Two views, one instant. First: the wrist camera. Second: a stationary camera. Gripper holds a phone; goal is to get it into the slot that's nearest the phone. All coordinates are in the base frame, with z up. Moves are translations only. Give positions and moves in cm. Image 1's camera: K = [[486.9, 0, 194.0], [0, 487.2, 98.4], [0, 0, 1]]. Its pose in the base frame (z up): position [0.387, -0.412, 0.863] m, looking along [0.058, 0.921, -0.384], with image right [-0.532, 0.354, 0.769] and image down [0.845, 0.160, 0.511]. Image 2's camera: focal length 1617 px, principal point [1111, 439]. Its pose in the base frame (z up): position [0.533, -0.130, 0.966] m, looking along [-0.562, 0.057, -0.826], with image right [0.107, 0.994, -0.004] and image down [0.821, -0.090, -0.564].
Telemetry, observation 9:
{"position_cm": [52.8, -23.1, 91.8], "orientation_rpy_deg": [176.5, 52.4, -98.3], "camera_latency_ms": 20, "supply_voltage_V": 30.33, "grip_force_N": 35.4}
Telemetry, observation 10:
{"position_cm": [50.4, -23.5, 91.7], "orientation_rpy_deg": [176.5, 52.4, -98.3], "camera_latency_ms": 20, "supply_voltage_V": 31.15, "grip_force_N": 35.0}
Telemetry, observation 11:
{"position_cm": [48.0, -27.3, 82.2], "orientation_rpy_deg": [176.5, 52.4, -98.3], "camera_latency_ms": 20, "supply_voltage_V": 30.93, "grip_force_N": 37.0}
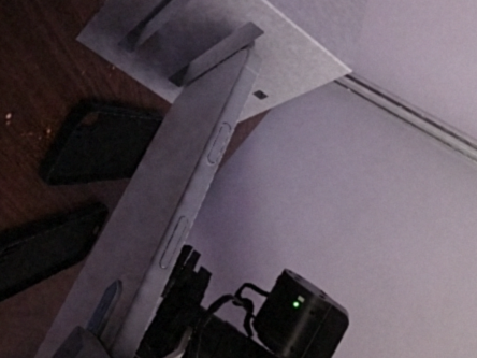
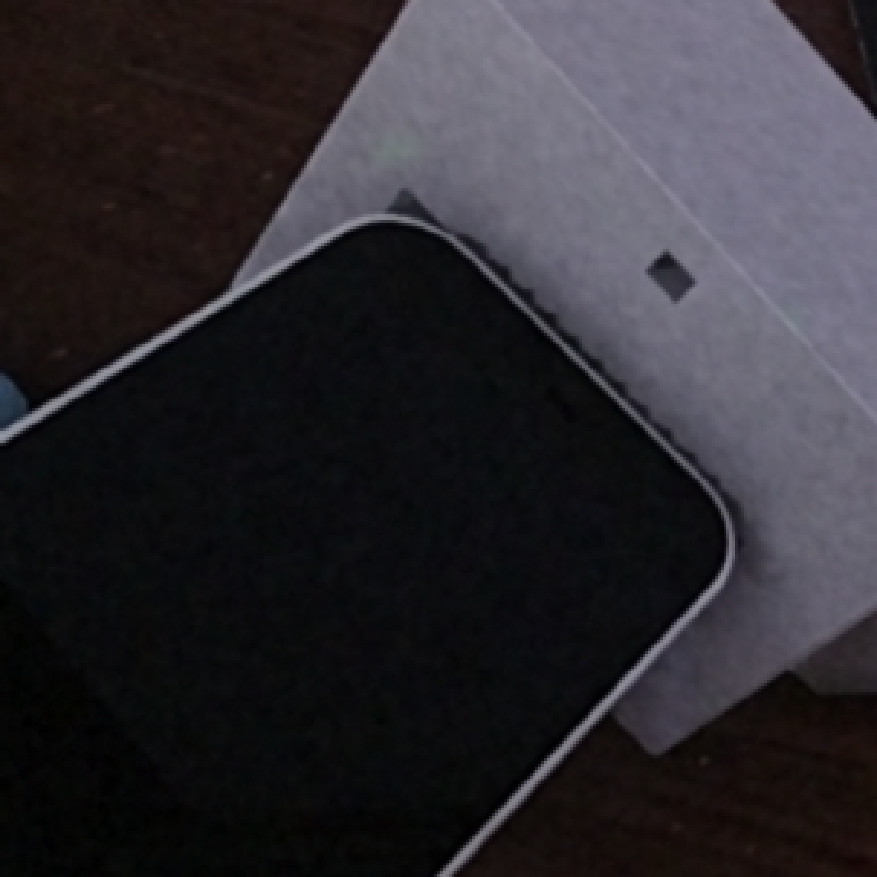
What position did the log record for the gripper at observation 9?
[52.8, -23.1, 91.8]
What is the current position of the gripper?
[48.0, -27.3, 82.2]
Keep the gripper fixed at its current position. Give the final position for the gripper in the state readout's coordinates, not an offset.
[48.0, -27.3, 82.2]
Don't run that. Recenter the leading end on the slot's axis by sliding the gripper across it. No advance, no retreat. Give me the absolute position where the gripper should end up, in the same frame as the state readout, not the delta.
[47.9, -27.9, 81.7]
